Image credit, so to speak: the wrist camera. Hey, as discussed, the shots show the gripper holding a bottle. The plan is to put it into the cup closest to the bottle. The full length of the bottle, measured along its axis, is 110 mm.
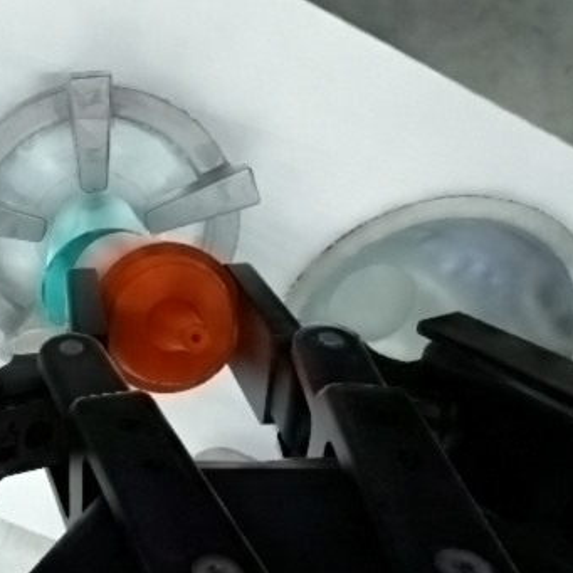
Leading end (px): [121, 282]
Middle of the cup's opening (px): [108, 292]
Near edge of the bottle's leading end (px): [109, 234]
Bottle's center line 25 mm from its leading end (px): [129, 294]
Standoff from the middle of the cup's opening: 4.7 mm
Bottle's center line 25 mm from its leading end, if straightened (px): [130, 311]
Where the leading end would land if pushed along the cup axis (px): [120, 276]

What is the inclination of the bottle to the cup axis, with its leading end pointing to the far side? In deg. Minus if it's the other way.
13

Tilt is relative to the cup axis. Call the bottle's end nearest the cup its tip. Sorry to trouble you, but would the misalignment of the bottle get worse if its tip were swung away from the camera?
Yes

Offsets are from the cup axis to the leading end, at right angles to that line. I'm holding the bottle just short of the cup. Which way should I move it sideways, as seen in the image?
Left.

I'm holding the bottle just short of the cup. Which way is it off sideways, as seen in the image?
Right.

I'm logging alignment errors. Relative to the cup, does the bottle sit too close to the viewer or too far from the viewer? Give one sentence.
It sits too close to the viewer.
